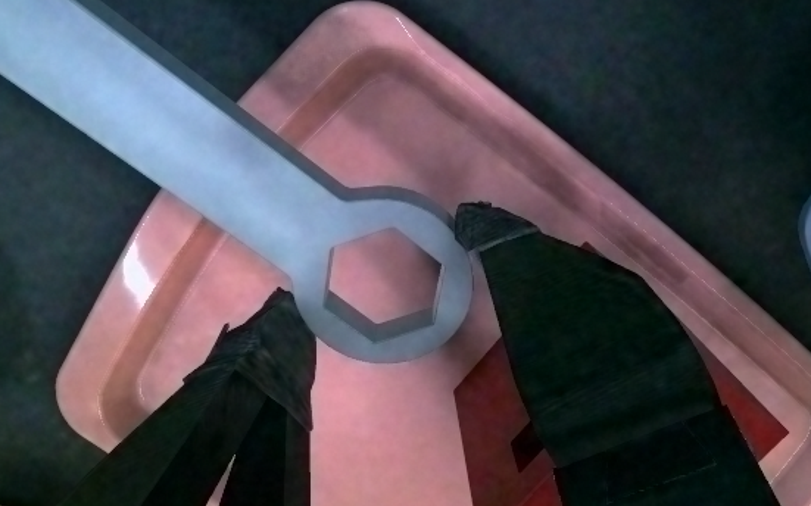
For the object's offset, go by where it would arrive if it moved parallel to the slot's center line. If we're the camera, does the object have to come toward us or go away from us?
toward us
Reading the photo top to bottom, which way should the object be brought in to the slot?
Toward the top
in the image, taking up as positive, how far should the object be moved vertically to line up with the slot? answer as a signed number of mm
+2.2 mm
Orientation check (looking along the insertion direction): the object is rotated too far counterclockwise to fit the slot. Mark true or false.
False
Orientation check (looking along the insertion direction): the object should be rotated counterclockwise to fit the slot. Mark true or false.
True
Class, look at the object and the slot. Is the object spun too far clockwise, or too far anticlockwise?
clockwise
